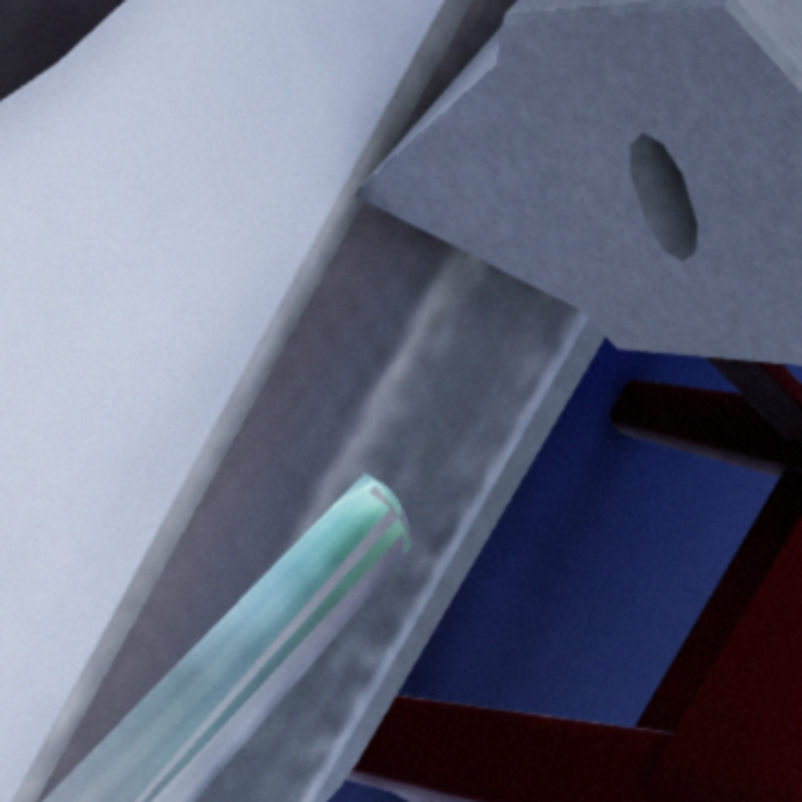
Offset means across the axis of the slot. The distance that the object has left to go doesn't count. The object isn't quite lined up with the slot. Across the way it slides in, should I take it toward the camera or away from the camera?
away
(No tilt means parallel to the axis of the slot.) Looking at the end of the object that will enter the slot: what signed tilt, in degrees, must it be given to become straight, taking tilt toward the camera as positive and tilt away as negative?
-4°
